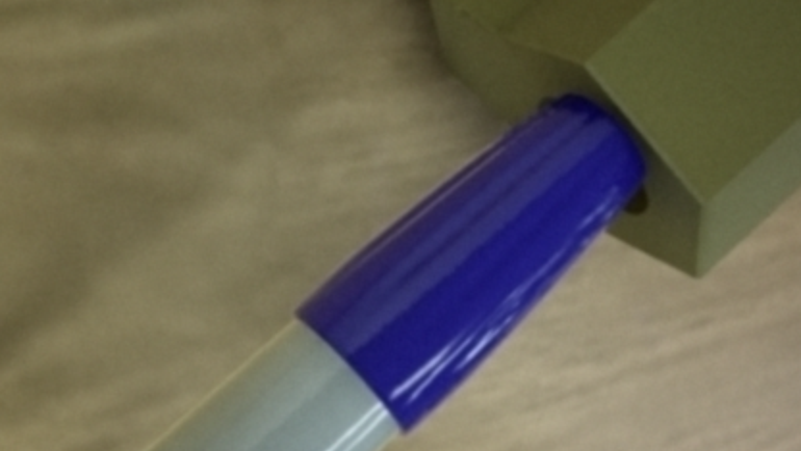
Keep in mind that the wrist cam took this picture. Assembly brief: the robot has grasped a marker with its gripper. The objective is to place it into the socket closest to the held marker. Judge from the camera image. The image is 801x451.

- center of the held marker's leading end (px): [602, 138]
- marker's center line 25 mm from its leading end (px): [460, 269]
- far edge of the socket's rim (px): [573, 172]
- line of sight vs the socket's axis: 71°
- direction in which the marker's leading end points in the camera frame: [0.73, -0.67, 0.10]
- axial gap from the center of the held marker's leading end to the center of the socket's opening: 0.8 mm
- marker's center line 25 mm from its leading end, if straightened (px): [457, 268]
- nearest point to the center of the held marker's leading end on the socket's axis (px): [587, 160]
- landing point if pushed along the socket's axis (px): [606, 134]
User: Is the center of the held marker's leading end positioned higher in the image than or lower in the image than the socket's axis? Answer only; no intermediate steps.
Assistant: higher
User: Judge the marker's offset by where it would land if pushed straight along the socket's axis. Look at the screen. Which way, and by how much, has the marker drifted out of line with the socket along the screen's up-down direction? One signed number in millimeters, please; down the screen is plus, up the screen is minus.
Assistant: -0.8 mm
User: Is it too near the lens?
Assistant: Yes
